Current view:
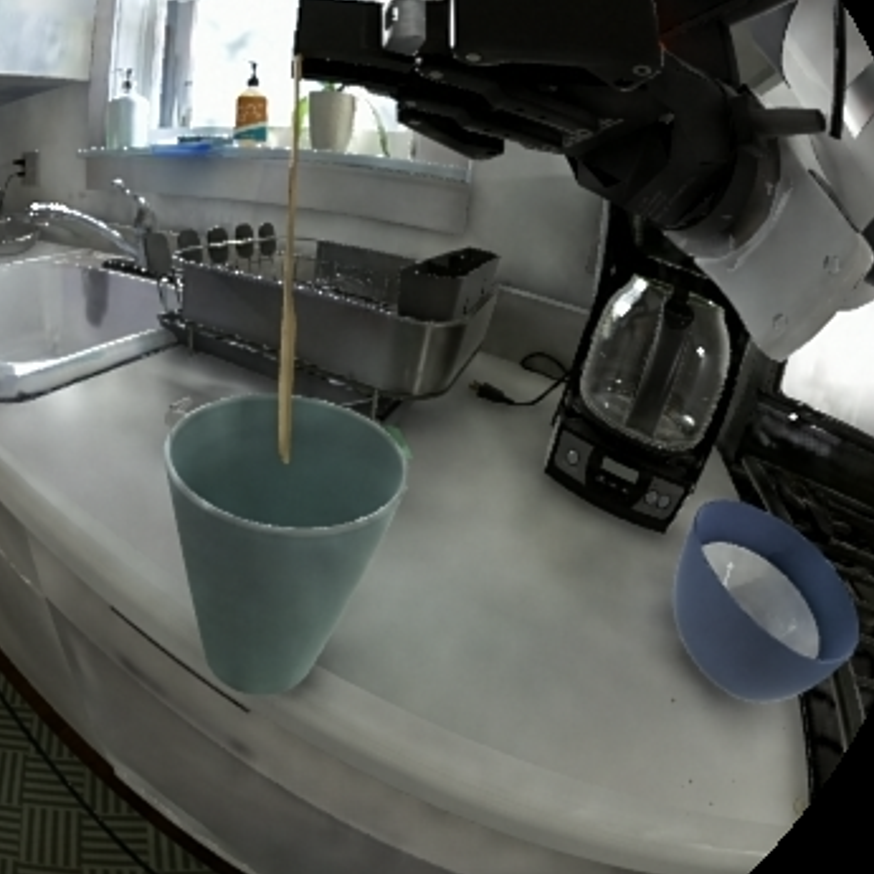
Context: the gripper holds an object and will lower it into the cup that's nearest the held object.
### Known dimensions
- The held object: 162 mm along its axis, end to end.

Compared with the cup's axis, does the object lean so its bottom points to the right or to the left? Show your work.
Bottom at [283, 450]
50 mm back along its center line: [291, 299]
If it were straight, that would be at [299, 305]
The difference has a component of 9.5 px to the left
At about 3.28 px/mm, that's 9.5 / 3.28 = 2.9 mm
Its rear end leans asin(2.9 / 50) = 3° that way, so its bottom points to the right
Answer: Right
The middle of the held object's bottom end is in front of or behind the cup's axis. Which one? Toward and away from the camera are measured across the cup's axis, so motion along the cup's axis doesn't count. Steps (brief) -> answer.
Bottom at [283, 450], cup at [288, 448]
Gap along the axis ≈ 4.6 mm
Pushed straight in, it lands at [281, 461]
Its miss has a component of 14.0 px toward the viewer
Scale that way ≈ 1.56 px/mm
Offset = 14.0 / 1.56 = 9.0 mm
Answer: In front
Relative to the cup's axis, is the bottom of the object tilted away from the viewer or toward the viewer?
Toward
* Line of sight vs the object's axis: 70 degrees
